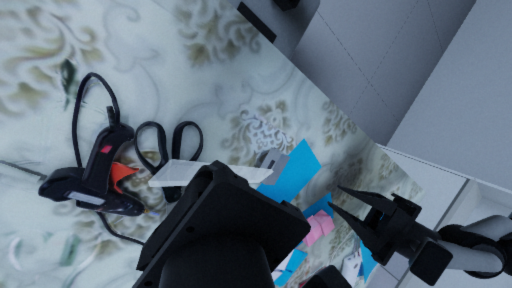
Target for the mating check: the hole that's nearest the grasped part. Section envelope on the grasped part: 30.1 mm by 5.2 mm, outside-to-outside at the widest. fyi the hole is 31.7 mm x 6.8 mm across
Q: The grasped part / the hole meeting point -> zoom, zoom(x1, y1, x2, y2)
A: zoom(200, 130, 300, 230)
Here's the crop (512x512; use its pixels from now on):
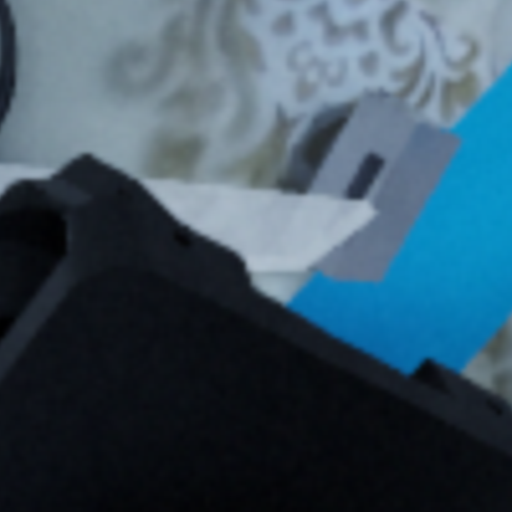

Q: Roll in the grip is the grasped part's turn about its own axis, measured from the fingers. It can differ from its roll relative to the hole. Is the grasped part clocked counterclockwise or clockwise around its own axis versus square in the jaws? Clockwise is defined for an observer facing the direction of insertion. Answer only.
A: clockwise

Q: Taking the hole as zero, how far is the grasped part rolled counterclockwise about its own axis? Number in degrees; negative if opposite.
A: -23

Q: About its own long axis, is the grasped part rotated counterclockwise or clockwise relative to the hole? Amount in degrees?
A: clockwise, 23°

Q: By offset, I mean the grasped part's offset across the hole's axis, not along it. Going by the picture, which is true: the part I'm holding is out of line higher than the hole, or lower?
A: lower

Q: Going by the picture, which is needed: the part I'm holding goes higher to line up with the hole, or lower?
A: higher

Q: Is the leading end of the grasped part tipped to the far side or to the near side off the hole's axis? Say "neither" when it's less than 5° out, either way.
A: neither

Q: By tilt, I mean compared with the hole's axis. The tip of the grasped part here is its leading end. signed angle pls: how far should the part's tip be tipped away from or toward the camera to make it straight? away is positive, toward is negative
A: -3°
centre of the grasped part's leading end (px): (336, 235)
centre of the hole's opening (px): (352, 198)
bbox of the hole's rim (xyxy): [319, 149, 386, 248]
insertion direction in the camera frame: [0.50, 0.20, 0.84]
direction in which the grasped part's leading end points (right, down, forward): [0.46, 0.15, 0.87]
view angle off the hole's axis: 27°

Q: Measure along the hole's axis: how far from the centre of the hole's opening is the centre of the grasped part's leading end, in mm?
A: Can't tell exactly at this size: about 0 to 31 mm. A closer look would help.
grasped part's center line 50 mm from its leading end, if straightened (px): (250, 222)
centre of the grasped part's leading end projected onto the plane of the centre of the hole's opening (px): (340, 235)
